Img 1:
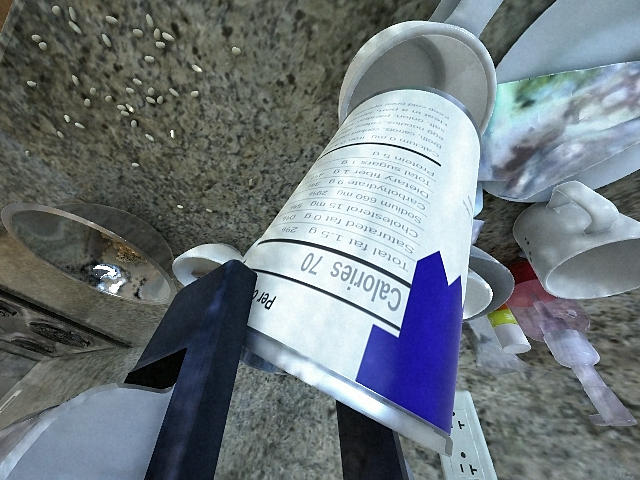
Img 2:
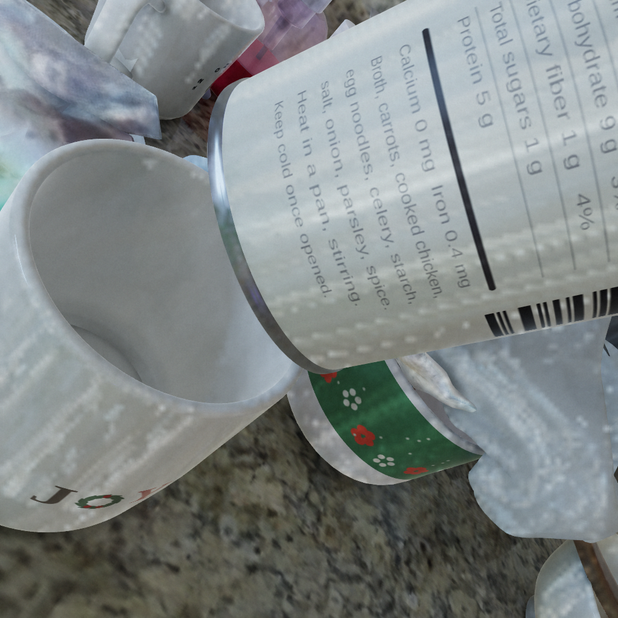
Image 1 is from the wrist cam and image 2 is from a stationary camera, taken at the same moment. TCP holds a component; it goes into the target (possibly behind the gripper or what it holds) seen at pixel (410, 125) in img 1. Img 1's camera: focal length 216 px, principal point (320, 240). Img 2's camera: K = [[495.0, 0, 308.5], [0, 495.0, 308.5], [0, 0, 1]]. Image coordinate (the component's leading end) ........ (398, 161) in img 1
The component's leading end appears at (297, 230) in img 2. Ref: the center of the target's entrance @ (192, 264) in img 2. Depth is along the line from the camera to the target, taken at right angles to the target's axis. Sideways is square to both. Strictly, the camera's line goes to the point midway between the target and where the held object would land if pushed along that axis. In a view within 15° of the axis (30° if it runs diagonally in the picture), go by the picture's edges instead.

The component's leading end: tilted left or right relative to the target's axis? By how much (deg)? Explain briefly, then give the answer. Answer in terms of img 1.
Leading end at (398, 161)
50 mm back along its center line: (371, 228)
If it were straight, that would be at (416, 213)
The difference has a component of 48.1 px left
At about 2.48 px/mm, that's 48.1 / 2.48 = 19.4 mm
Its back end leans asin(19.4 / 50) = 23° that way, so its leading end points right
Answer: 23° right
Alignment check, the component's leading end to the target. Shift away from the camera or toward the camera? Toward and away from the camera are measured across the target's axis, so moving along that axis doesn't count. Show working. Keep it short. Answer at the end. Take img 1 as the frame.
Img 1: leading end at (398, 161), target at (410, 125)
Img 2: leading end at (297, 230), target at (192, 264)
Let g be the gap along the axis, d the offset away from img 1's camera, and s the offset to the right in img 1
s ≈ -13.8 mm
In img 1 it looks 11.7 mm out along the axis: 0.33 g + 0.94 d + 0.12 s = 11.7
In img 2 it looks 24.7 mm out along the axis: 0.76 g + 0.65 d - 0.04 s = 24.7
Solving: g = 28.0 mm, d = 4.4 mm
Answer: Toward
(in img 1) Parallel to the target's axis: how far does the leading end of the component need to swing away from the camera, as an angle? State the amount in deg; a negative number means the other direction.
1
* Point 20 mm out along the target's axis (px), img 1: (417, 135)
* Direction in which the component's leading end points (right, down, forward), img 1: [0.42, -0.77, 0.48]
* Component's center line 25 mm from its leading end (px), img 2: (390, 199)
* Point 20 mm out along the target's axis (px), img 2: (233, 220)
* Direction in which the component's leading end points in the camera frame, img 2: [-0.89, 0.22, 0.40]
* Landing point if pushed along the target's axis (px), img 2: (235, 287)
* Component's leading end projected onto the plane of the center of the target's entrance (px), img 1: (392, 144)
